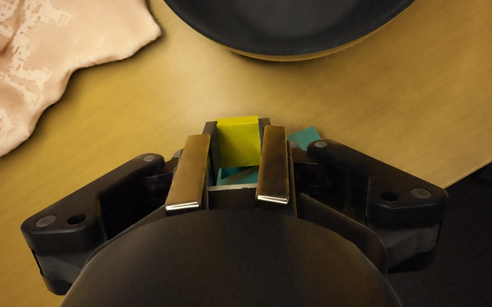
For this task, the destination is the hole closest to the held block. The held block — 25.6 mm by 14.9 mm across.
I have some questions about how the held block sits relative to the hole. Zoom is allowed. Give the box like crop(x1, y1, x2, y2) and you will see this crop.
crop(170, 110, 290, 230)
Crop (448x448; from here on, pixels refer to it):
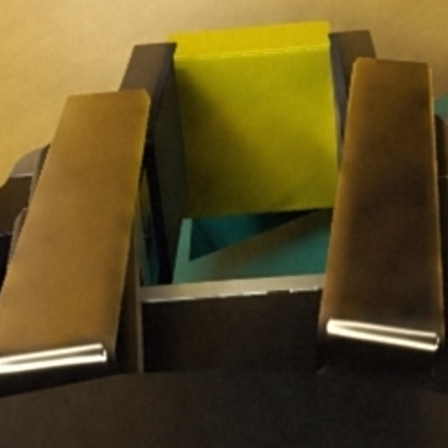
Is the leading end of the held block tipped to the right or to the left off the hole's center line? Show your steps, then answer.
Leading end at (262, 196)
20 mm back along its center line: (251, 76)
If it were straight, that would be at (208, 91)
The difference has a component of 45.0 px to the right
At about 6.51 px/mm, that's 45.0 / 6.51 = 6.9 mm
Its tail end leans asin(6.9 / 20) = 20° that way, so its leading end points to the left
Final answer: Left
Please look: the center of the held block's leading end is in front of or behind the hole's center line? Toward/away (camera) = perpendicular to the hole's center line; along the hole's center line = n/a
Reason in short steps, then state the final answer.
Leading end at (262, 196), hole at (265, 205)
Gap along the axis ≈ 7.4 mm
Pushed straight in, it lands at (281, 232)
Its miss has a component of 31.6 px toward the viewer
Scale that way ≈ 2.73 px/mm
Offset = 31.6 / 2.73 = 11.6 mm
Final answer: In front
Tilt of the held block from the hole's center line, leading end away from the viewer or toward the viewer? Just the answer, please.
Toward
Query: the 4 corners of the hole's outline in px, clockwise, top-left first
(192, 211), (337, 151), (345, 199), (188, 262)
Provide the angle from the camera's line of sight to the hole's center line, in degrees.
64
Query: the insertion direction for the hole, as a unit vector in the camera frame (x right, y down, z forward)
[0.40, 0.81, 0.42]
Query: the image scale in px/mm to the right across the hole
5.9
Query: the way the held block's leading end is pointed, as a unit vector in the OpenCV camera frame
[0.08, 0.93, 0.35]
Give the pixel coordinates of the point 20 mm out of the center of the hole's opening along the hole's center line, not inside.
(214, 108)
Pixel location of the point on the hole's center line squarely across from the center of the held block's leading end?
(246, 170)
